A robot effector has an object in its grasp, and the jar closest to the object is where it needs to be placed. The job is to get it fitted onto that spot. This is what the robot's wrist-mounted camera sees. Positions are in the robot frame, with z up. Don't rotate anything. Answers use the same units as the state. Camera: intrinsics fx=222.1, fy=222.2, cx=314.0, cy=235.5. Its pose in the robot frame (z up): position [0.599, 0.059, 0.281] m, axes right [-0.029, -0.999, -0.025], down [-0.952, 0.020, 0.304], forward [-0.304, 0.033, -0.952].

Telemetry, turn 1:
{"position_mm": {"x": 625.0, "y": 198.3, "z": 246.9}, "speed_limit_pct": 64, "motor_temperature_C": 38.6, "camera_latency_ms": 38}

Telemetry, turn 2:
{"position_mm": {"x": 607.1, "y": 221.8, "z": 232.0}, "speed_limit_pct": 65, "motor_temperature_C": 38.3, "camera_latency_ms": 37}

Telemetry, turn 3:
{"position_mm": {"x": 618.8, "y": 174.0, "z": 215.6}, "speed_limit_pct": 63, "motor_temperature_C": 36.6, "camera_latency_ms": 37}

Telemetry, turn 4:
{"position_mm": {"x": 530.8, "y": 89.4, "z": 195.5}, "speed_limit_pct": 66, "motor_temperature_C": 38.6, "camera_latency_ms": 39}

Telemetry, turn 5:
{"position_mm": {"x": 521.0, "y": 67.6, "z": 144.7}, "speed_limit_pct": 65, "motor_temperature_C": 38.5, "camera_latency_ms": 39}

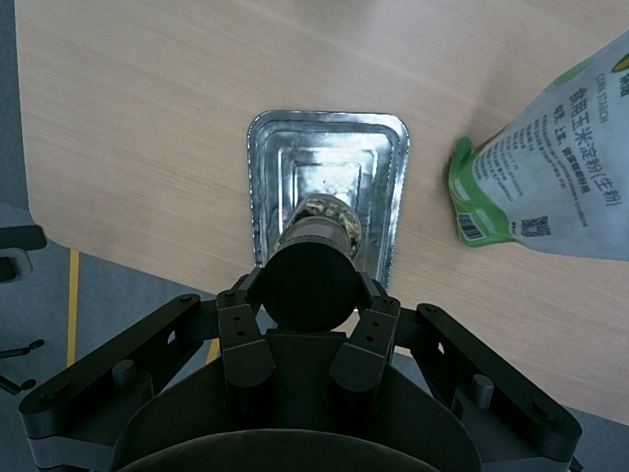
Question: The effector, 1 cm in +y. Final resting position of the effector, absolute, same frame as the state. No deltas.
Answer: {"x": 521.0, "y": 77.6, "z": 144.7}
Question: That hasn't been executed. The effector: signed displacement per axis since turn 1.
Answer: {"x": -104.0, "y": -130.7, "z": -102.2}
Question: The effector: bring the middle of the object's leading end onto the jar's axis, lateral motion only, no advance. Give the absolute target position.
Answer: {"x": 524.0, "y": 64.0, "z": 144.7}
